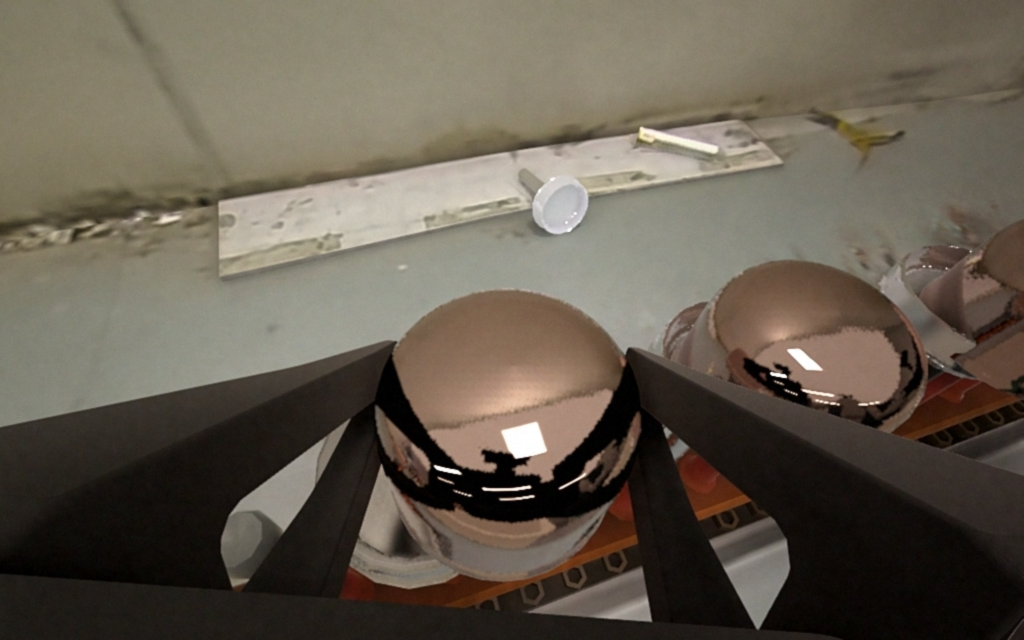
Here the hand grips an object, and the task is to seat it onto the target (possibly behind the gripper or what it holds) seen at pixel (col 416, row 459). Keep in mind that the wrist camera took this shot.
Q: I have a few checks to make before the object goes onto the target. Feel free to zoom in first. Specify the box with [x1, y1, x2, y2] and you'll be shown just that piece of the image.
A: [240, 20, 860, 640]
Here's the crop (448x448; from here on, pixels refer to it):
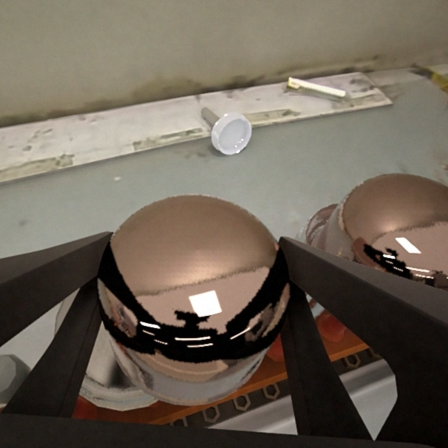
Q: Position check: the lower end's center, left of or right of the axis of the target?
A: Right
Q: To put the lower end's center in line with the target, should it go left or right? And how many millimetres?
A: Left, 22 mm
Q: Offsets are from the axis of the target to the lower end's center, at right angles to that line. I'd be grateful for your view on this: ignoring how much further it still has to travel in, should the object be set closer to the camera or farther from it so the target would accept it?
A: farther
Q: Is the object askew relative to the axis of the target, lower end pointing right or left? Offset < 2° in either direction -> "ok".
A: ok
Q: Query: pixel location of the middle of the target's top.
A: (127, 317)
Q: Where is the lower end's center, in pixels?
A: (189, 314)
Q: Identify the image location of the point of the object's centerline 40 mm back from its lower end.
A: (197, 256)
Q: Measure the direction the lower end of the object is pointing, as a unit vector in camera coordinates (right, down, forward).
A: [-0.06, 0.61, 0.79]
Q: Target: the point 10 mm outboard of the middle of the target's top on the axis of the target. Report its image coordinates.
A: (124, 307)
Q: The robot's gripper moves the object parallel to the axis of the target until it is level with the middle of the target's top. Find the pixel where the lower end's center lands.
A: (189, 319)
